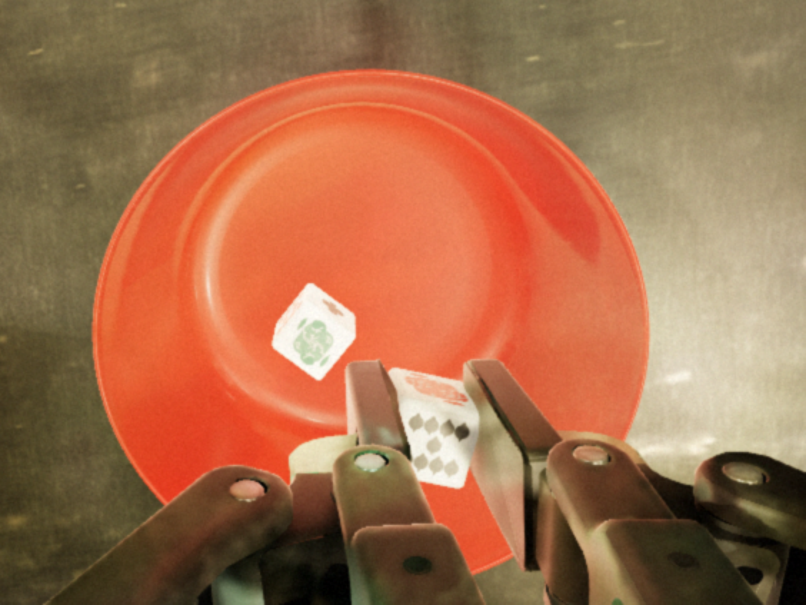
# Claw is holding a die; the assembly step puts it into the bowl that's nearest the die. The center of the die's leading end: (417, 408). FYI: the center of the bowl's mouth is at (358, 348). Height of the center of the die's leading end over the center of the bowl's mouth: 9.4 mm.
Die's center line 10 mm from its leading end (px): (426, 430)
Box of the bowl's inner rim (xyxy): [99, 77, 644, 586]
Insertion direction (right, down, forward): [0.11, -0.22, 0.97]
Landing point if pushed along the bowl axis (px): (414, 387)
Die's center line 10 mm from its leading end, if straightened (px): (421, 432)
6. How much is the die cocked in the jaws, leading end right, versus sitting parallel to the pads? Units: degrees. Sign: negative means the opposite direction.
0
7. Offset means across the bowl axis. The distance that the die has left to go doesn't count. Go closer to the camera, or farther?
Closer.
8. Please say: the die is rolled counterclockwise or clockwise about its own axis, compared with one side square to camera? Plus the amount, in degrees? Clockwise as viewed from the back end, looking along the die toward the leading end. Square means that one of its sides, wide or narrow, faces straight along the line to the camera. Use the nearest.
35 deg clockwise
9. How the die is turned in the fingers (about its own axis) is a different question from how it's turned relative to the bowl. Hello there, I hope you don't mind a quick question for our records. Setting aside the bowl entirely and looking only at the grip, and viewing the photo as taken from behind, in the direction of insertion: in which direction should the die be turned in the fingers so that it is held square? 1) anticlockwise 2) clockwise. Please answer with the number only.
1
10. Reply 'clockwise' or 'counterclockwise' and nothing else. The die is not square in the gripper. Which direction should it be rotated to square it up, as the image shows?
counterclockwise
